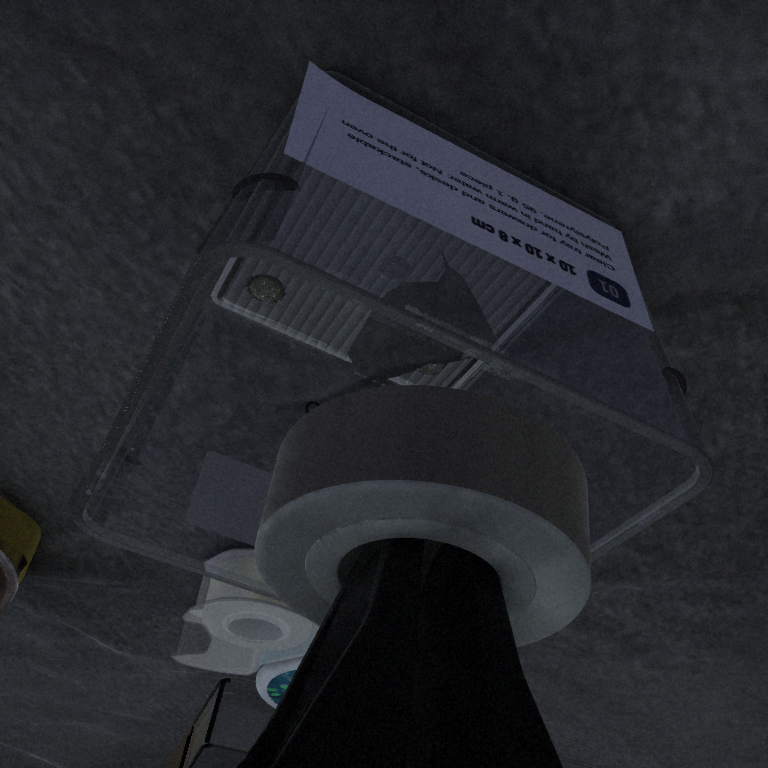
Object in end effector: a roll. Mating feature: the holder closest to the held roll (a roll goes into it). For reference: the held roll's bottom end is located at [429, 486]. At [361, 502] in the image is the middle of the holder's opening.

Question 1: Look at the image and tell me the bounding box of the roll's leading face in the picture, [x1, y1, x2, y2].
[277, 384, 587, 566]
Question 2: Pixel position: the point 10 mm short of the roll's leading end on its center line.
[424, 536]
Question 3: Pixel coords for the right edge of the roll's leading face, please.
[583, 507]
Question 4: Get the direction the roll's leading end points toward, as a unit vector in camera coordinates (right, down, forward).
[0.12, -0.74, 0.66]
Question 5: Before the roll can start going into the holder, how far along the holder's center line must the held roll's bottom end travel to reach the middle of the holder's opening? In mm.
9.8 mm
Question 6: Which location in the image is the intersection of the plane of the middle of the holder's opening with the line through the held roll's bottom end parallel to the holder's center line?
[432, 442]
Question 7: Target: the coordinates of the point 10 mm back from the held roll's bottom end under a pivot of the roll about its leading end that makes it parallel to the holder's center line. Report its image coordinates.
[425, 536]
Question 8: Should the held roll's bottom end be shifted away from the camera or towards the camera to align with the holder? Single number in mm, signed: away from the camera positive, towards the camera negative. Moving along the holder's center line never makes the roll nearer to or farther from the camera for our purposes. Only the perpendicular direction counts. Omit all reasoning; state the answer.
21.8
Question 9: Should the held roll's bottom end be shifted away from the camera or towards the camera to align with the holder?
away
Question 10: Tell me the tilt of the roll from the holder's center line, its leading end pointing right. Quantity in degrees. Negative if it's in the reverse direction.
1
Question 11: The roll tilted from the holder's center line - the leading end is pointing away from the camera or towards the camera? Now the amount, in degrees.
0°
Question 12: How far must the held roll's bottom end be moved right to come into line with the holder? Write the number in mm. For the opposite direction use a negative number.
-12.1
